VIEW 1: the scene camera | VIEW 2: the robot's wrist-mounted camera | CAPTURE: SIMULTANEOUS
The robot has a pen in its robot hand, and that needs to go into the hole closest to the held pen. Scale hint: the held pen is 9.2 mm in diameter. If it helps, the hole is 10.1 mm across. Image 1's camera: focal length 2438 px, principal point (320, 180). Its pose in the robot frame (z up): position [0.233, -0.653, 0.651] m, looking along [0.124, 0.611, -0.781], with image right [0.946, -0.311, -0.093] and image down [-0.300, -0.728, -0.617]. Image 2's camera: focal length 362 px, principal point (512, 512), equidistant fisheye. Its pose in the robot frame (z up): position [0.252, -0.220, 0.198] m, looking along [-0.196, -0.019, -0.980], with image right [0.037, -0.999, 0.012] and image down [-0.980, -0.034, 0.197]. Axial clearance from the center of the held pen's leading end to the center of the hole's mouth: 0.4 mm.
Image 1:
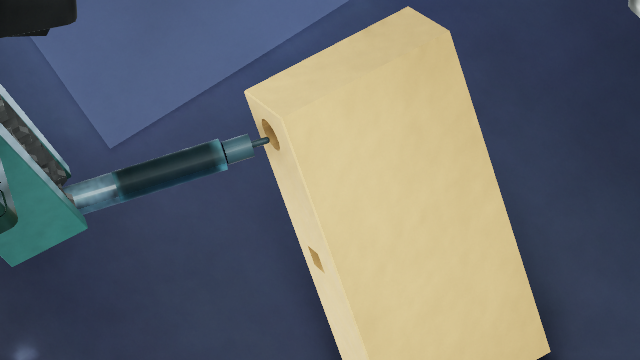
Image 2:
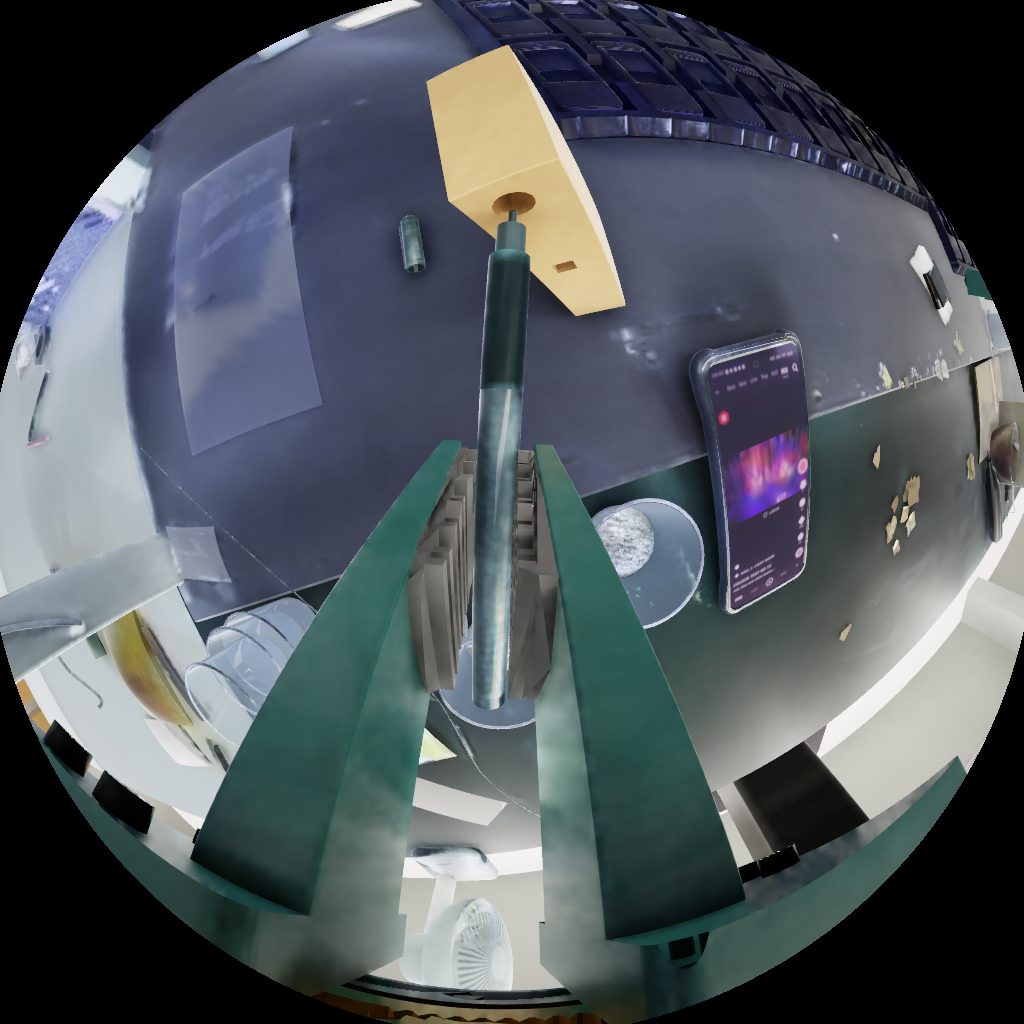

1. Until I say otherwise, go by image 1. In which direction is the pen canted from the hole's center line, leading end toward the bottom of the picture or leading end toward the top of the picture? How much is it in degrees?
down, 10 degrees

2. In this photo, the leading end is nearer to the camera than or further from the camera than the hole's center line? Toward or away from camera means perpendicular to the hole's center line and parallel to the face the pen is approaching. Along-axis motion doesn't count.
further

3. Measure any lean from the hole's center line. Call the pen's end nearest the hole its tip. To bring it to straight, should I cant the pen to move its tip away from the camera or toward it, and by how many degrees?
Tip away from the camera, 9°

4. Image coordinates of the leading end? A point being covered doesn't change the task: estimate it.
(269, 139)

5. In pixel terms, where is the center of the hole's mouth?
(270, 134)

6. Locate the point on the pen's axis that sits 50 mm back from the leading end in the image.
(100, 192)

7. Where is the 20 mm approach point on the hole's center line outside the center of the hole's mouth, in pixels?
(209, 166)

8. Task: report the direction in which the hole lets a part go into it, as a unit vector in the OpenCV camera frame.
[0.85, -0.45, 0.26]

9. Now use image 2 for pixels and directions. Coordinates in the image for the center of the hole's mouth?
(513, 204)

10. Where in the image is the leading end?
(513, 210)

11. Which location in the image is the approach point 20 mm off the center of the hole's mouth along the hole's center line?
(531, 274)

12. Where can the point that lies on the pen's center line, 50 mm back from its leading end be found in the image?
(500, 412)

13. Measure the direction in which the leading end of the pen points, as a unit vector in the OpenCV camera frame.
[0.05, -0.97, -0.22]

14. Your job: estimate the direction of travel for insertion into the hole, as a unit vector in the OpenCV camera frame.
[-0.18, -0.96, -0.20]

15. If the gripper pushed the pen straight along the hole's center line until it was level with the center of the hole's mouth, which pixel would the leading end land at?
(512, 209)

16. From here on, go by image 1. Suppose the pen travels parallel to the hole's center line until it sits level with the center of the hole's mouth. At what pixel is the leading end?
(271, 138)
